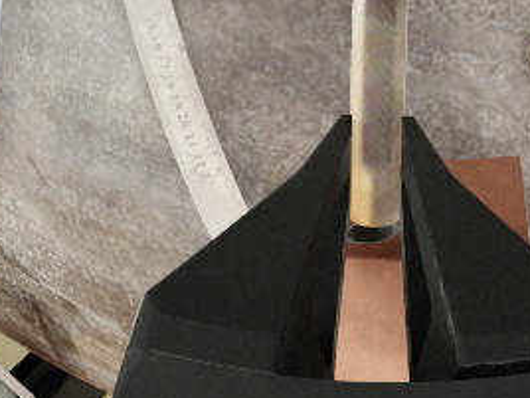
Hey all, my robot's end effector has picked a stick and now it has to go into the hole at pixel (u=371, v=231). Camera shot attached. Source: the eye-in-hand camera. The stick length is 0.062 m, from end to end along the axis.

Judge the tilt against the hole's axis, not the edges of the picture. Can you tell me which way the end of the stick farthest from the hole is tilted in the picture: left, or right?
Right

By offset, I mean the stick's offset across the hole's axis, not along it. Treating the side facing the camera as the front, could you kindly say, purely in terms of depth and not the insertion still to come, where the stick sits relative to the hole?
In front of it

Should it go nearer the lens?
No

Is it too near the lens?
Yes

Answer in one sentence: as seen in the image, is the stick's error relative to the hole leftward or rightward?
Its error is rightward.
